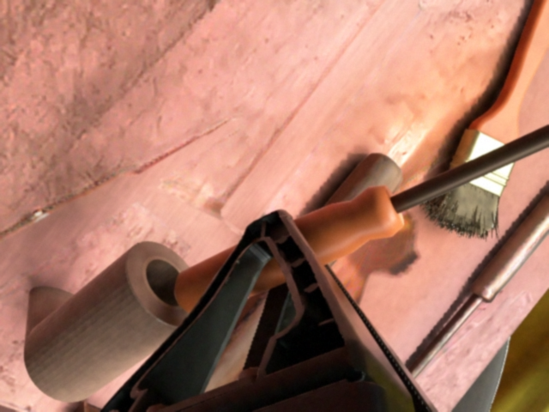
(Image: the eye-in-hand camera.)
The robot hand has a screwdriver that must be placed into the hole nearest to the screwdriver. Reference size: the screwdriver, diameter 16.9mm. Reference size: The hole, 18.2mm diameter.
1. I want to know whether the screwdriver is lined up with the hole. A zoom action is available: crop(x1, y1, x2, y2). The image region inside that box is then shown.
crop(70, 130, 310, 370)
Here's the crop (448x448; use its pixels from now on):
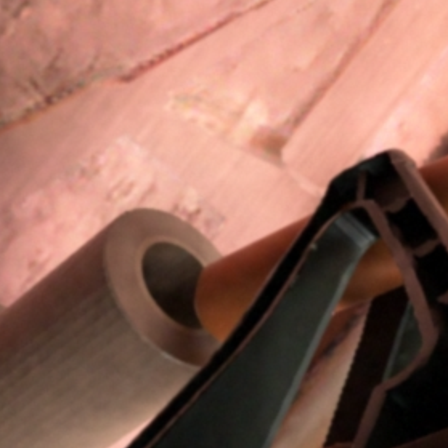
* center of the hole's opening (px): [181, 284]
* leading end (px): [212, 311]
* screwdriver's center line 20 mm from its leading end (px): [298, 273]
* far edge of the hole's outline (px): [205, 268]
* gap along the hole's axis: 2.5 mm
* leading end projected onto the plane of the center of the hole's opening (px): [202, 317]
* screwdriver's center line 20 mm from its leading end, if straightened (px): [291, 253]
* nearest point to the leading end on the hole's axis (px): [190, 277]
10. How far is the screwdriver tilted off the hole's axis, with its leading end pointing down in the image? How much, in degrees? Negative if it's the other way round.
-9.9
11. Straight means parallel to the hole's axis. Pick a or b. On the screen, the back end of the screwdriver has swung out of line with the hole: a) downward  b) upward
a
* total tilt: 10.8°
